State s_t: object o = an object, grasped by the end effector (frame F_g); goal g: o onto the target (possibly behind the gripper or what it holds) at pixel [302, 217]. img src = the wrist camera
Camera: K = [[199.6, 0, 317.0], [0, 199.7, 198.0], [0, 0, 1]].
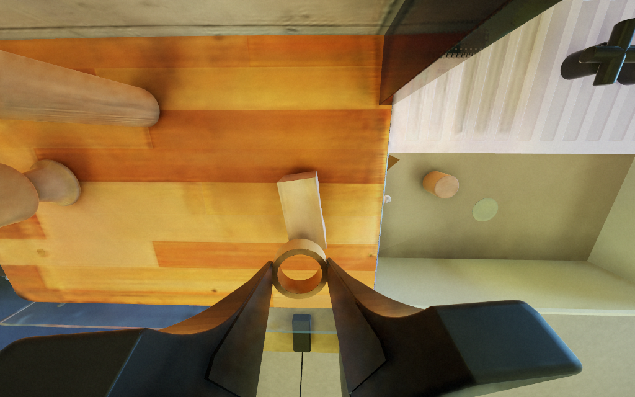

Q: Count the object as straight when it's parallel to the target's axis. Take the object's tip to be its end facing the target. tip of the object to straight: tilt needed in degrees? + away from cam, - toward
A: -4°
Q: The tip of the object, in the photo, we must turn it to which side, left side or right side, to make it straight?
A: right
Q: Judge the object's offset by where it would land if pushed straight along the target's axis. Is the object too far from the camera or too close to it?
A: Too far from the camera, by 31.6 mm.
